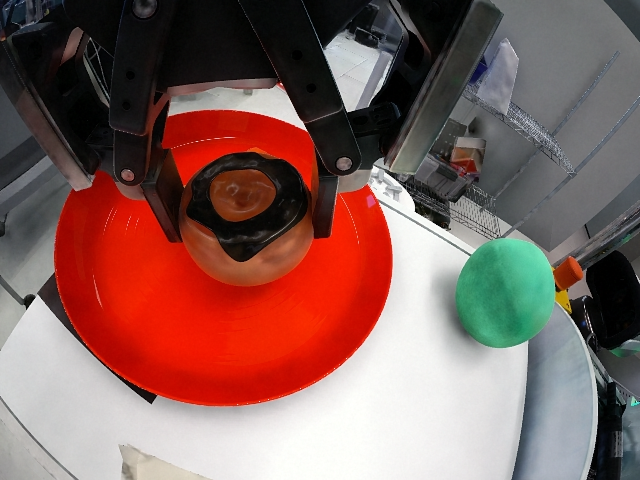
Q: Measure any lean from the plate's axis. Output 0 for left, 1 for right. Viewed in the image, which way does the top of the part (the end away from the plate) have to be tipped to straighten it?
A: 1

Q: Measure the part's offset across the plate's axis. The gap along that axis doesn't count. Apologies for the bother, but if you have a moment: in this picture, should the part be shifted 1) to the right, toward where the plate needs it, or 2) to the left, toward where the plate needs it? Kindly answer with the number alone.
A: 2

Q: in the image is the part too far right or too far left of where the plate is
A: too far right

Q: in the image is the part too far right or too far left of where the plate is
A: too far right

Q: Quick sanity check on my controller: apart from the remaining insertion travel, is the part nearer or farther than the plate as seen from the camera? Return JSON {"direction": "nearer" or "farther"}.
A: {"direction": "nearer"}

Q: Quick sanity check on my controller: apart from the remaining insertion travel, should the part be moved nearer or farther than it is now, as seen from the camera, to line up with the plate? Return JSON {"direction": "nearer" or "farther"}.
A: {"direction": "farther"}

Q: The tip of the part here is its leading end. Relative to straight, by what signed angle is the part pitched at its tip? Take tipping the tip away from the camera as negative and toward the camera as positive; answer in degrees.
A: +3°

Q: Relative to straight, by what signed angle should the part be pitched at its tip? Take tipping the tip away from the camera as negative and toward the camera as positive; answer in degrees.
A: -3°

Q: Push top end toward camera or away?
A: toward
